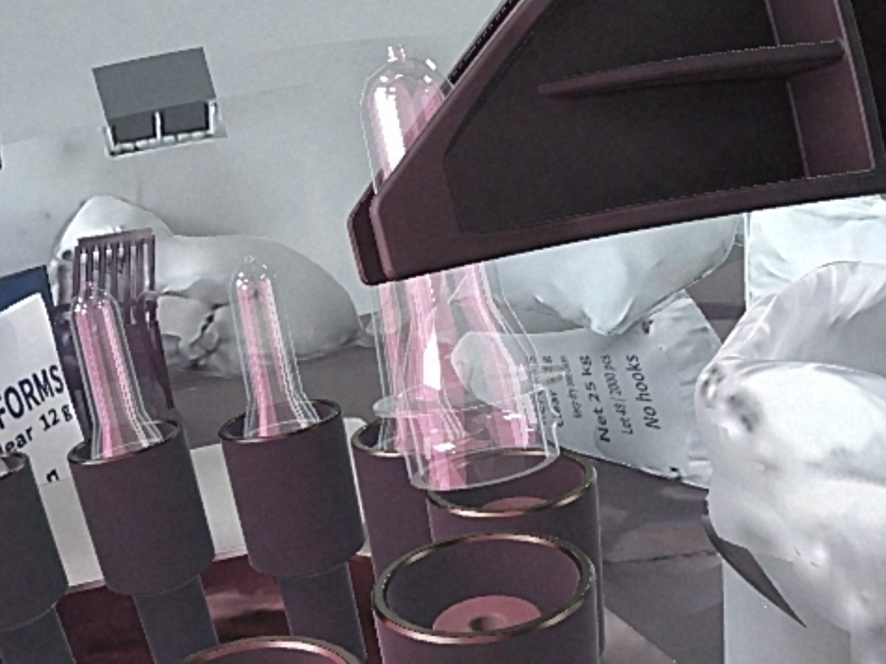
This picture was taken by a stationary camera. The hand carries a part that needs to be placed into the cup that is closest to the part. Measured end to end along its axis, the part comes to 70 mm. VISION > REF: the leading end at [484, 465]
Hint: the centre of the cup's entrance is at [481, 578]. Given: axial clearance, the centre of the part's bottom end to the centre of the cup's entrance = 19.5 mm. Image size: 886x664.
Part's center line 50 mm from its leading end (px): [421, 165]
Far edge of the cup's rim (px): [477, 536]
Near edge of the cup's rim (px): [487, 629]
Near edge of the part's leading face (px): [486, 485]
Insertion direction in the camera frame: [0.14, 0.90, 0.41]
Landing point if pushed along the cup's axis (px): [496, 569]
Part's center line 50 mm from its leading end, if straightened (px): [444, 159]
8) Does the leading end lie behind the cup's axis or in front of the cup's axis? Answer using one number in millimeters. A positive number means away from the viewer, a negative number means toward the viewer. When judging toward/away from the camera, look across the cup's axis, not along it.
2.4
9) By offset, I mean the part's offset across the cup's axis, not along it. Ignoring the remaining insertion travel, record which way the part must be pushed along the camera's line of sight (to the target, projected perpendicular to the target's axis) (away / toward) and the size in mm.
Toward, 2.4 mm
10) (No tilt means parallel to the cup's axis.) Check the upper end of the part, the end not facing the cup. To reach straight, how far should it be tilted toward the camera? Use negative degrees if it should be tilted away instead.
7°
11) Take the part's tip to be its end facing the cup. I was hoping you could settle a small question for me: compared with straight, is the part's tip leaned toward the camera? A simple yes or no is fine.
Yes
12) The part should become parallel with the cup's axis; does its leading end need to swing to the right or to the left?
Left
